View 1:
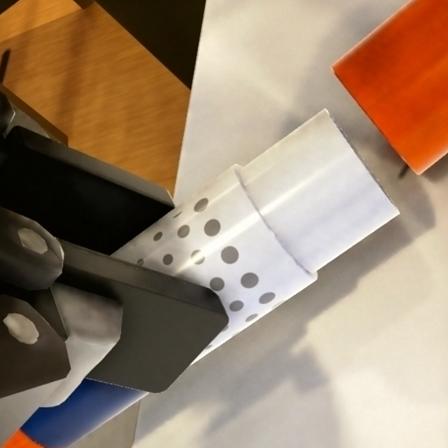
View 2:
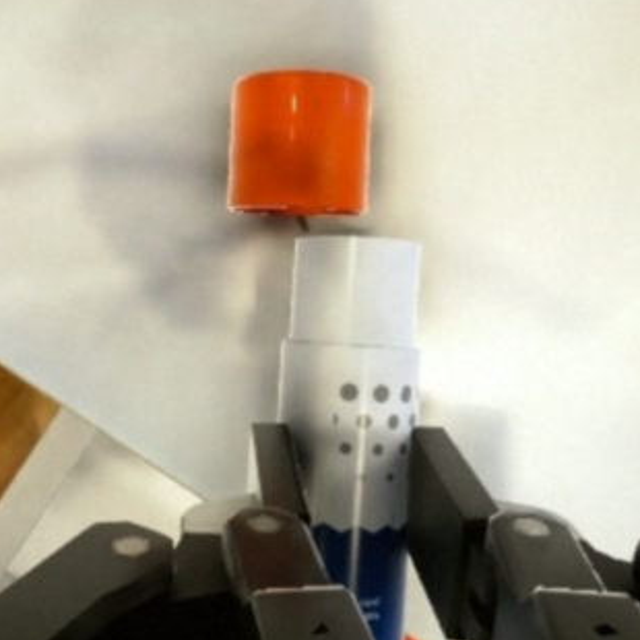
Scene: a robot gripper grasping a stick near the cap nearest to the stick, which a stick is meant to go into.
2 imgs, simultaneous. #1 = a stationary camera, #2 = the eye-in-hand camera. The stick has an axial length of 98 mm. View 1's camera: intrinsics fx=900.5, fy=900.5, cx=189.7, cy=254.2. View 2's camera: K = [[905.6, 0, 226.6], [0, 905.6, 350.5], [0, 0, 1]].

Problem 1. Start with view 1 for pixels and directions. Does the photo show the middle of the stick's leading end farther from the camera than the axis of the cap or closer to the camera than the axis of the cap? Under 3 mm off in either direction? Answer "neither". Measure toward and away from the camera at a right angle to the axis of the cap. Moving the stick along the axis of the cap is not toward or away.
closer
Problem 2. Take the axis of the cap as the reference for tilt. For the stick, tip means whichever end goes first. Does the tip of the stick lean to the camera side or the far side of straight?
It leans to the far side, by 2°.
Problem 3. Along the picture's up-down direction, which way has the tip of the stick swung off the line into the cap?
Downward
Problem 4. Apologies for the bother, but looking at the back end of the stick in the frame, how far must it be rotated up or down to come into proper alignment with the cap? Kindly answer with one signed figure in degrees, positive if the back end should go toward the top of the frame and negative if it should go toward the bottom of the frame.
-4°
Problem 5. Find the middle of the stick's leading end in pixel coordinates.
(362, 160)
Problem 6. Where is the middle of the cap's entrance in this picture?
(373, 121)
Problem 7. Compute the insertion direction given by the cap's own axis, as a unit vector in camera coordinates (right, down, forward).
[0.75, -0.61, -0.27]
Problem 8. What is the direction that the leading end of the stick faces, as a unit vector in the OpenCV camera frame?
[0.79, -0.56, -0.24]
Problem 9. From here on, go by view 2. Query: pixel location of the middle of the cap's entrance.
(296, 211)
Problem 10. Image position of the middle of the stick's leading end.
(357, 242)
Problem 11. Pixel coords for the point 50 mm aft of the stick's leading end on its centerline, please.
(341, 503)
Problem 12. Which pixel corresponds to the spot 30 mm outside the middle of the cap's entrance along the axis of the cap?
(290, 364)
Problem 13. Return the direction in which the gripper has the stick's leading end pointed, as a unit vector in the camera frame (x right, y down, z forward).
[0.06, -1.00, -0.03]
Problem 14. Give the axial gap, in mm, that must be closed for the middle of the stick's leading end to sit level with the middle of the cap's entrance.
6 mm
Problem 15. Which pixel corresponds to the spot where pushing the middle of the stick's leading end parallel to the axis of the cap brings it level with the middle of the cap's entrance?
(359, 212)
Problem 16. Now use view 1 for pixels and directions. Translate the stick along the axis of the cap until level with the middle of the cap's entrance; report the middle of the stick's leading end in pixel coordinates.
(387, 140)
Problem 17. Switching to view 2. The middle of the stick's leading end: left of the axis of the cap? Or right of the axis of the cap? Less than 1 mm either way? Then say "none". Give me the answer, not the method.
right
